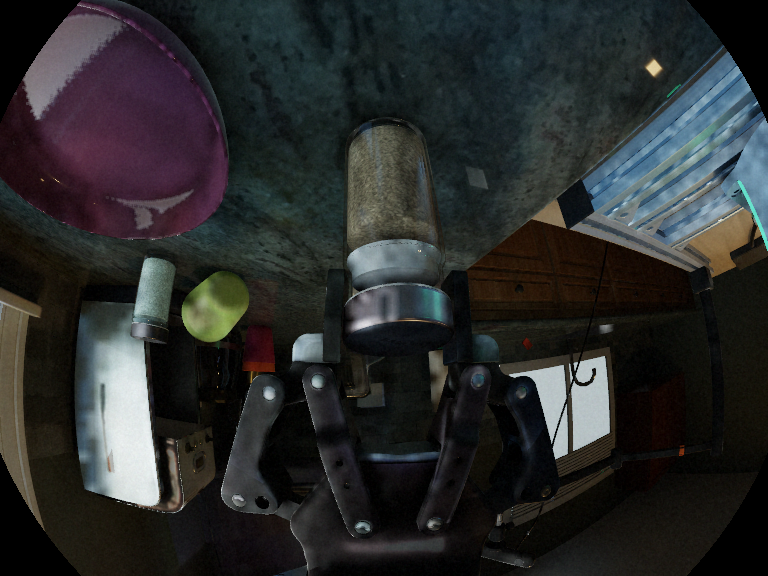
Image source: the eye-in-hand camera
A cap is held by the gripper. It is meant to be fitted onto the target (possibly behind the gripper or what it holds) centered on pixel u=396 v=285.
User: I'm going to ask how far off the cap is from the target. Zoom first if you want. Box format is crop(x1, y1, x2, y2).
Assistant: crop(320, 220, 480, 380)
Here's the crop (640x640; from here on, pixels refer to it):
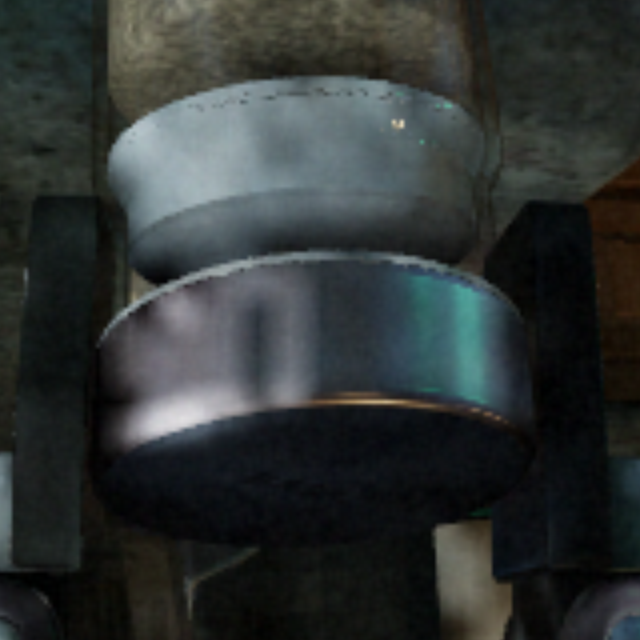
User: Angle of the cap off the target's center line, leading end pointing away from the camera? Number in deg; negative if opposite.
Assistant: 12
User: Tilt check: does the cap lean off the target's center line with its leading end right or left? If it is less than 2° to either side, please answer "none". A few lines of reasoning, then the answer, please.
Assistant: Leading end at [310, 357]
10 mm back along its center line: [317, 447]
If it were straight, that would be at [316, 452]
The difference has a component of 1.6 px right
At about 9.89 px/mm, that's 1.6 / 9.89 = 0.2 mm
Its tail end leans asin(0.2 / 10) = 1° that way, so its leading end points left
Answer: none
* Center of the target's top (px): [304, 263]
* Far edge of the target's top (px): [307, 316]
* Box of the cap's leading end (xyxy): [94, 246, 524, 437]
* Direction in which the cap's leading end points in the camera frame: [-0.05, -0.87, 0.50]
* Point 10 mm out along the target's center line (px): [310, 357]
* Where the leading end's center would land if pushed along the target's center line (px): [305, 272]
